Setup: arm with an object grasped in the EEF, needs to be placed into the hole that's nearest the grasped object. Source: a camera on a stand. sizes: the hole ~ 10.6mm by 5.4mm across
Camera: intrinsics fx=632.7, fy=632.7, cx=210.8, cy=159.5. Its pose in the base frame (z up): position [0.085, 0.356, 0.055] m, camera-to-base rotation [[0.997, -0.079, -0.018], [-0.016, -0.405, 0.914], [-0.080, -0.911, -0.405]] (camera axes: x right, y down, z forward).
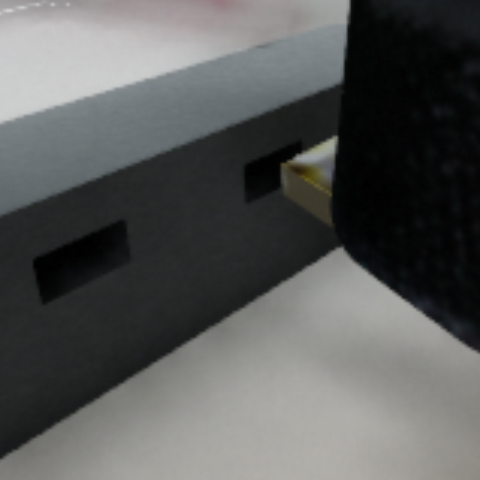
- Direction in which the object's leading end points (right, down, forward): [-0.53, -0.37, 0.77]
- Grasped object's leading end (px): [310, 162]
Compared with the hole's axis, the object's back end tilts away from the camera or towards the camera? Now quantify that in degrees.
Towards, 6°
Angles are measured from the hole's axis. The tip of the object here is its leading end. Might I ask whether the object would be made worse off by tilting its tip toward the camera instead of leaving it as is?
No
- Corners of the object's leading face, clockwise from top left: [277, 162], [338, 133], [340, 162], [280, 192]
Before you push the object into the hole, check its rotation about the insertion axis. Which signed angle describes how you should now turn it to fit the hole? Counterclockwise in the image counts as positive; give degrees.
-8°
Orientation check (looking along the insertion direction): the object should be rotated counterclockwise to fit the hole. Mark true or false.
False
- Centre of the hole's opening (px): [274, 171]
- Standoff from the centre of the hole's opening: 5 mm
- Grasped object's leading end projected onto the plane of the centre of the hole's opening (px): [282, 153]
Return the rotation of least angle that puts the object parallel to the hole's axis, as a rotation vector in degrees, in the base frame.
[-3, -2, 10]
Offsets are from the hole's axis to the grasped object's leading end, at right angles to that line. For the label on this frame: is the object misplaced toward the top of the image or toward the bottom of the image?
Top
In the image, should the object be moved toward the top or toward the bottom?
Bottom
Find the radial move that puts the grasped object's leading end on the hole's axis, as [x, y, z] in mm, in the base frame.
[-1.2, -1.0, -1.9]
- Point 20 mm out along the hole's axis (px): [414, 222]
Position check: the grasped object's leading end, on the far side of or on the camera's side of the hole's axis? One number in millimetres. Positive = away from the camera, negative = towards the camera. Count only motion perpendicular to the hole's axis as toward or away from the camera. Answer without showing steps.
0
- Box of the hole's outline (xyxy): [243, 139, 303, 204]
